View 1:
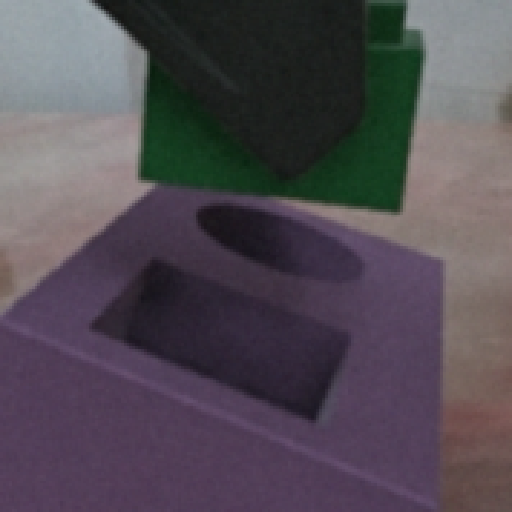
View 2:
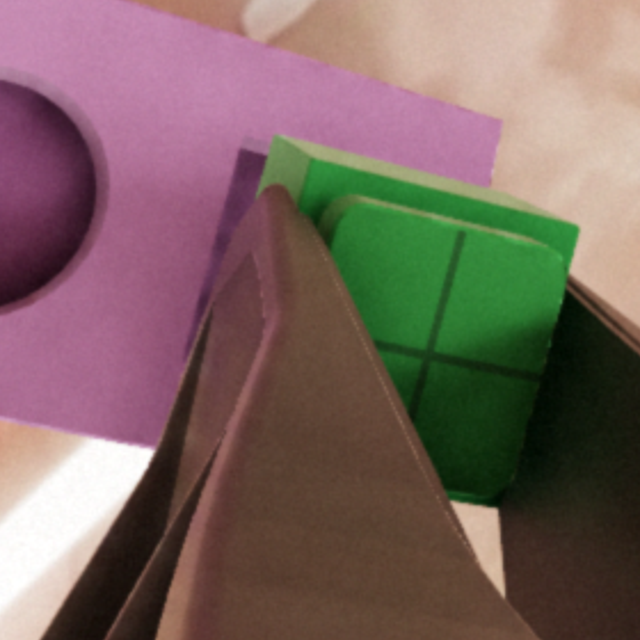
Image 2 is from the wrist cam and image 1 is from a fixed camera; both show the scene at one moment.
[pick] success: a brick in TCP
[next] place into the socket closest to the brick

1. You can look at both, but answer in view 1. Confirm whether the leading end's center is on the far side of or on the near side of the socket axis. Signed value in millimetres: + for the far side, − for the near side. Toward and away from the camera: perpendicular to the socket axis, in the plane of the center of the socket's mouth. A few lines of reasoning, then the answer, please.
View 1: leading end at [278, 170], socket at [228, 331]
View 2: leading end at [360, 290], socket at [320, 276]
Let g be the gap along the axis, d the offset away from view 1's camera, and s the offset to the right in view 1
s ≈ -1.1 mm
In view 1 it looks 23.0 mm out along the axis: 0.92 g + 0.4 d = 23.0
In view 2 it looks 5.1 mm out along the axis: 0.32 g - 0.95 d + 0.04 s = 5.1
Solving: g = 23.9 mm, d = 2.6 mm
Answer: 2.6
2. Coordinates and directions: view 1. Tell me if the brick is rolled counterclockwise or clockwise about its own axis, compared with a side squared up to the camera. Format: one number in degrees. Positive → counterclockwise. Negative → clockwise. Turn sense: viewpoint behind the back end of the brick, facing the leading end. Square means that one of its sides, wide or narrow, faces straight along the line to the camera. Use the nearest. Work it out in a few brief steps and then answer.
Across its leading end, its midline runs from [164, 157] to [401, 185]
Square to the camera, that would run from [162, 159] to [401, 182]
So it's rolled about 5° clockwise
Answer: -5
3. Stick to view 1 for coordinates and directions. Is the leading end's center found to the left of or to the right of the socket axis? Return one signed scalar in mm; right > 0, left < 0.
-1.1
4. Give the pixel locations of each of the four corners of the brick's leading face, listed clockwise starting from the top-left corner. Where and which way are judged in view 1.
[136, 181], [186, 137], [402, 161], [401, 214]
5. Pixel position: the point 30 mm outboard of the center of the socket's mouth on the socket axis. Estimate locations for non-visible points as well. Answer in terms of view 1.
[300, 136]
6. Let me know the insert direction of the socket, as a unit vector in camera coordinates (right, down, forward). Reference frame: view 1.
[-0.24, 0.90, 0.35]
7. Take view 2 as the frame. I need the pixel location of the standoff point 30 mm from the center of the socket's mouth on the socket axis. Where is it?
[401, 287]
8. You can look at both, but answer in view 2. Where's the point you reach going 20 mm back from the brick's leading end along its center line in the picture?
[415, 343]
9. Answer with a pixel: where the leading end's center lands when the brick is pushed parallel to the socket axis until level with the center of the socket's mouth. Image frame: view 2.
[301, 281]
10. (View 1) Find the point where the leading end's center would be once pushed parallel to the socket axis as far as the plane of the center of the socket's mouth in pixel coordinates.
[223, 322]
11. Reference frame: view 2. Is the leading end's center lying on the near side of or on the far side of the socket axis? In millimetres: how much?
near side, 2.7 mm
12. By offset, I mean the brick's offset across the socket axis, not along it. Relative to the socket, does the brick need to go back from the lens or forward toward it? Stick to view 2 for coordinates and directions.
Back from the lens, 2.7 mm.
